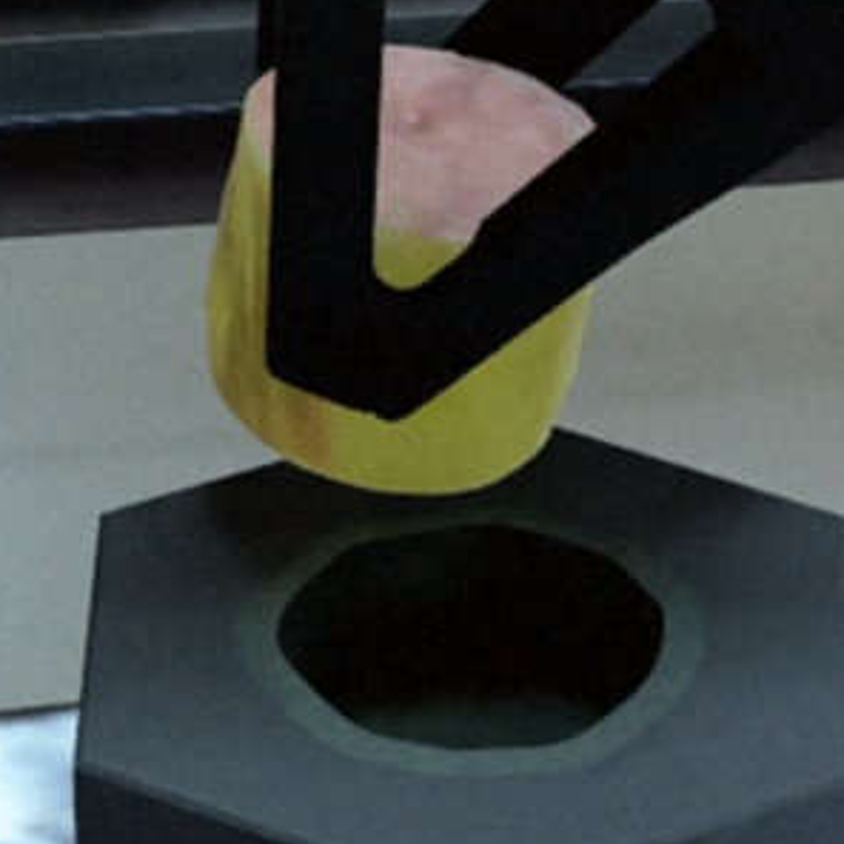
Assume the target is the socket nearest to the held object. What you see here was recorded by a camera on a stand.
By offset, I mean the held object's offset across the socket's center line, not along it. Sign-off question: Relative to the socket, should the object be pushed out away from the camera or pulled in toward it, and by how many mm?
In toward the camera, 18 mm

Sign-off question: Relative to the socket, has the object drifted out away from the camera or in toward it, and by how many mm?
Out away from the camera, 18 mm

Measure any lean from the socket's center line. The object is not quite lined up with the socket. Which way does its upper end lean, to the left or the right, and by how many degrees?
To the right, 9.7°

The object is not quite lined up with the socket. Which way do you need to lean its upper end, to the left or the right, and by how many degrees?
To the left, 9.7°

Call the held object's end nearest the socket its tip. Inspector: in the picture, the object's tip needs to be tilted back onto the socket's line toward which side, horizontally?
Right

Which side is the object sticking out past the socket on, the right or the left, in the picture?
left
